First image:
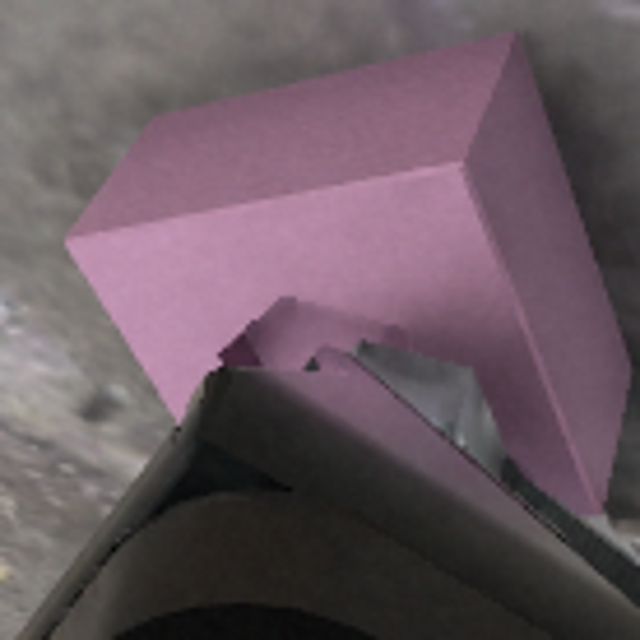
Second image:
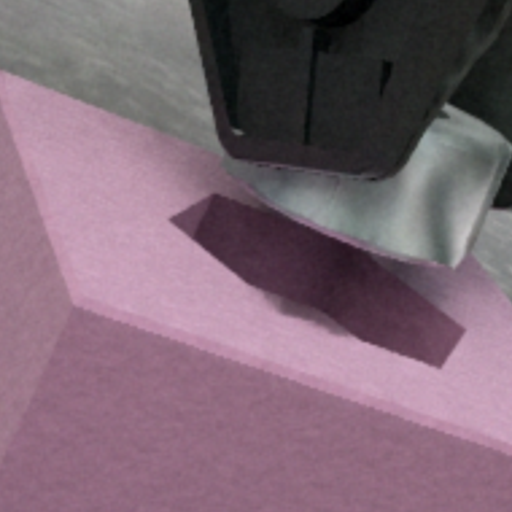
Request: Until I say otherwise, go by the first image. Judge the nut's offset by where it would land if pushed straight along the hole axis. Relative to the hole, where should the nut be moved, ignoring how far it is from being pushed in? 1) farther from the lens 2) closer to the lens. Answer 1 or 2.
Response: 1

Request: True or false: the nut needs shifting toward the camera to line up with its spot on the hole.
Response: False

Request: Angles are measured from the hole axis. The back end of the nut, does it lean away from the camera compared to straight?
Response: No

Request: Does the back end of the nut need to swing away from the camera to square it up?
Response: Yes

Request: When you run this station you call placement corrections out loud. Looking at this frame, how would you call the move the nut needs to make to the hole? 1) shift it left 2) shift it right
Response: 1

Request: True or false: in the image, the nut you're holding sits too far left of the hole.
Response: False
